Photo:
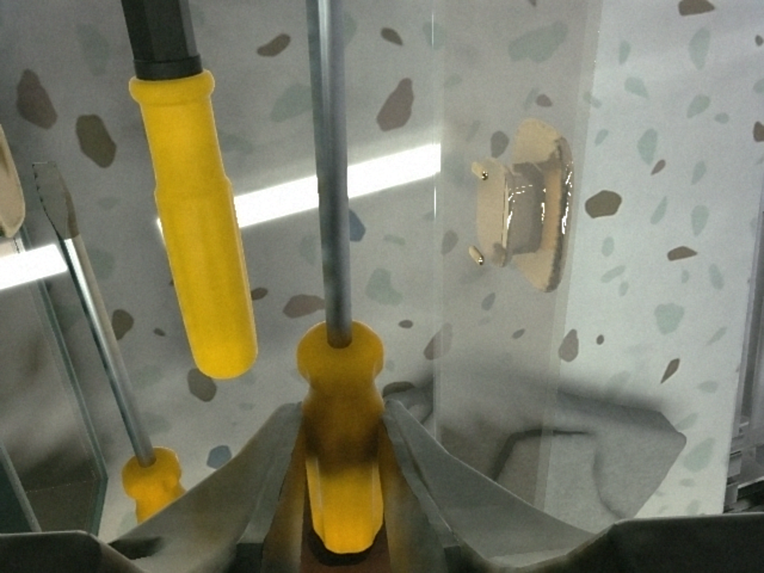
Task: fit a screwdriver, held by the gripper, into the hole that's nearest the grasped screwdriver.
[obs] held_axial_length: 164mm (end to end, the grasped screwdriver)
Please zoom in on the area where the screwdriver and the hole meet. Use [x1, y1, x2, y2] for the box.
[210, 263, 520, 573]
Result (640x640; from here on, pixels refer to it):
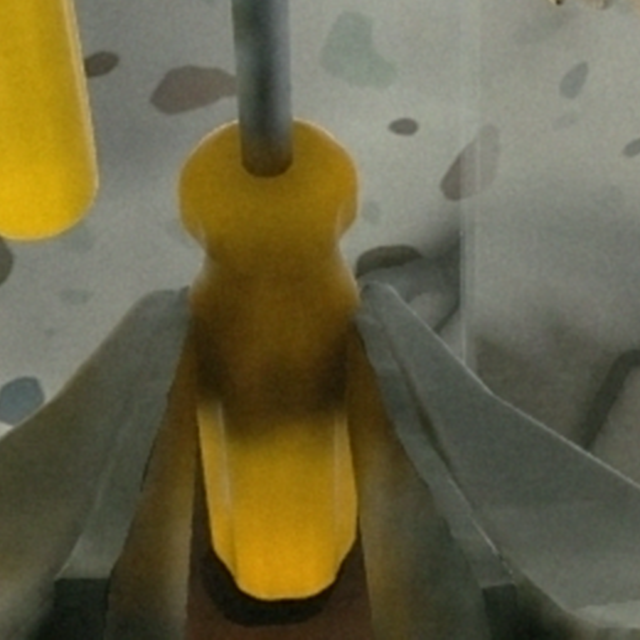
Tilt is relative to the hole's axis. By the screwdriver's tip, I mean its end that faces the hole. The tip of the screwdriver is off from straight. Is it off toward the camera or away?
away
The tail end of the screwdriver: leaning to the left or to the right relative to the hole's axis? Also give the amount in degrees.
right, 0.2°
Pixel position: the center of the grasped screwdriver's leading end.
(284, 541)
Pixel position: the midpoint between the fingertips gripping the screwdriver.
(272, 257)
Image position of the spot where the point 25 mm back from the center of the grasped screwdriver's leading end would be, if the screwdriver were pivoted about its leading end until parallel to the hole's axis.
(276, 393)
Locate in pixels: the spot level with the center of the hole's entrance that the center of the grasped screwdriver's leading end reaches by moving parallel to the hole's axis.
(285, 563)
